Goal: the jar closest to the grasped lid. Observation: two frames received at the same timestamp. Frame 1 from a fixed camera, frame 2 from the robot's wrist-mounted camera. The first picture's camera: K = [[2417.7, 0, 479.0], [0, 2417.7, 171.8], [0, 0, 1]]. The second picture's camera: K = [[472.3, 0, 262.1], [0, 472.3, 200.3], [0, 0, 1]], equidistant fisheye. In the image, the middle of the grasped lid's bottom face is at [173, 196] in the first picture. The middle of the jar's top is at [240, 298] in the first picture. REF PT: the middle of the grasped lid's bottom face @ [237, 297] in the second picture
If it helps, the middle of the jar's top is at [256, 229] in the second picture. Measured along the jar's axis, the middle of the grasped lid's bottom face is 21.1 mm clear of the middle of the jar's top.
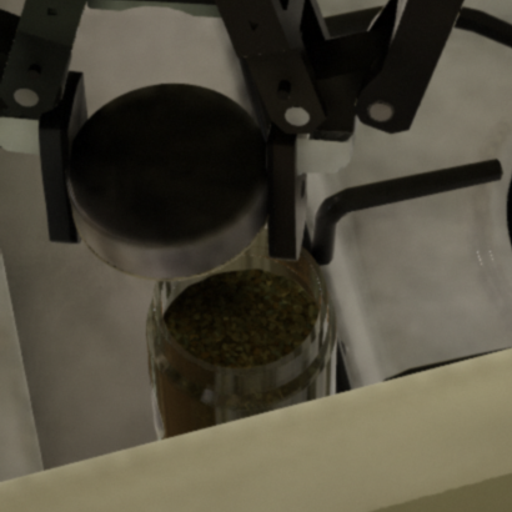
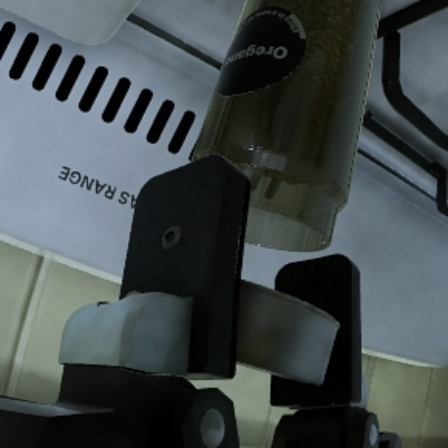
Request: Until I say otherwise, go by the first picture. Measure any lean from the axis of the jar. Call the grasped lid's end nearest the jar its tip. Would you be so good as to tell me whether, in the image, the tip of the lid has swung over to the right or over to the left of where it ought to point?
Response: It has swung 4° over to the right.

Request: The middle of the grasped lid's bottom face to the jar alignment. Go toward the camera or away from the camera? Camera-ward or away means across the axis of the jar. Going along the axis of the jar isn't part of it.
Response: Toward

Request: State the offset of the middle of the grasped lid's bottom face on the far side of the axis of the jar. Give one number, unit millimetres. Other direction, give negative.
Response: 15.4
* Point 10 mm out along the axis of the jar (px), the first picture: [239, 275]
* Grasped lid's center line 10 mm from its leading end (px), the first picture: [168, 172]
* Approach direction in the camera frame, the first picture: [-0.06, 0.56, 0.83]
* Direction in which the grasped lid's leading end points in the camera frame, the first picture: [0.01, 0.56, 0.83]
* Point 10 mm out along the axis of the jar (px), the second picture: [247, 264]
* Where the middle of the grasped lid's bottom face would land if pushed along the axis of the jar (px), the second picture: [260, 207]
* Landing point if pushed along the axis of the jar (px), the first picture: [177, 246]

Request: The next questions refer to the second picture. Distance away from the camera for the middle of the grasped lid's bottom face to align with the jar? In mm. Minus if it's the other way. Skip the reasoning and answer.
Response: 20.5

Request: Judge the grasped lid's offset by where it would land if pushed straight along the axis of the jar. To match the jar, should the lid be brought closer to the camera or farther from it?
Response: Farther
